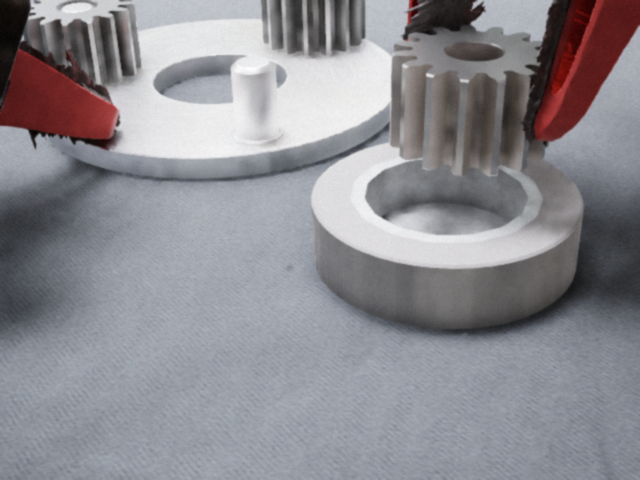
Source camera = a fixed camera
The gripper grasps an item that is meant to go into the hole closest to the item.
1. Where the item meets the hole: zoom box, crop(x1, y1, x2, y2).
crop(290, 10, 620, 340)
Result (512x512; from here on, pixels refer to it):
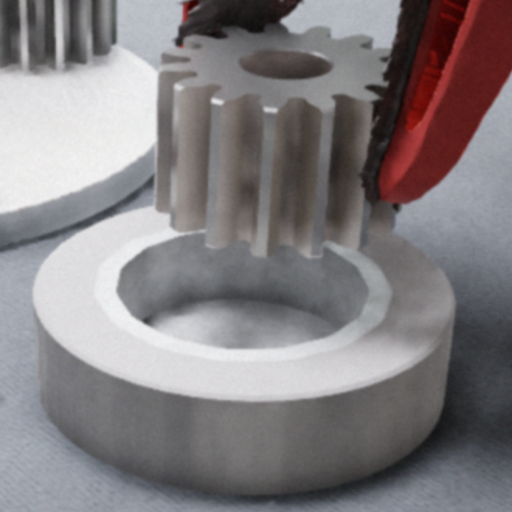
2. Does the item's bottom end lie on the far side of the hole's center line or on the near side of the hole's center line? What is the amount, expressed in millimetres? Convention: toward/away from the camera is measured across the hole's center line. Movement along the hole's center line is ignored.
5 mm to the far side
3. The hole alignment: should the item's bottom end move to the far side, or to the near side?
near side
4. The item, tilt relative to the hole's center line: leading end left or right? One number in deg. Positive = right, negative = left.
-1
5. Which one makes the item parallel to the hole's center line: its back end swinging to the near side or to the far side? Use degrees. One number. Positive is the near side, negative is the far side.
1
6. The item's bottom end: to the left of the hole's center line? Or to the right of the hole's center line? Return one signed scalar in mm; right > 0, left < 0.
5
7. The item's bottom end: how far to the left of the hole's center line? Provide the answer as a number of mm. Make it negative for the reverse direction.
-5
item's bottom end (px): (276, 204)
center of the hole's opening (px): (241, 285)
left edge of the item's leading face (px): (154, 199)
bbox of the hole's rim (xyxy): [116, 230, 369, 349]
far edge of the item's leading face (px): (277, 157)
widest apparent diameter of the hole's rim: 253 px
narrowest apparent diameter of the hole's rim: 119 px
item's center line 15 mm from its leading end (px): (281, 123)
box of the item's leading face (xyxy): [155, 157, 400, 259]
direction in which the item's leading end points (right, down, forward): [0.01, 0.86, 0.51]
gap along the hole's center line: 13 mm
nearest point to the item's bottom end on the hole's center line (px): (244, 216)
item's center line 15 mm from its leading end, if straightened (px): (280, 124)
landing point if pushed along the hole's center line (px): (272, 272)
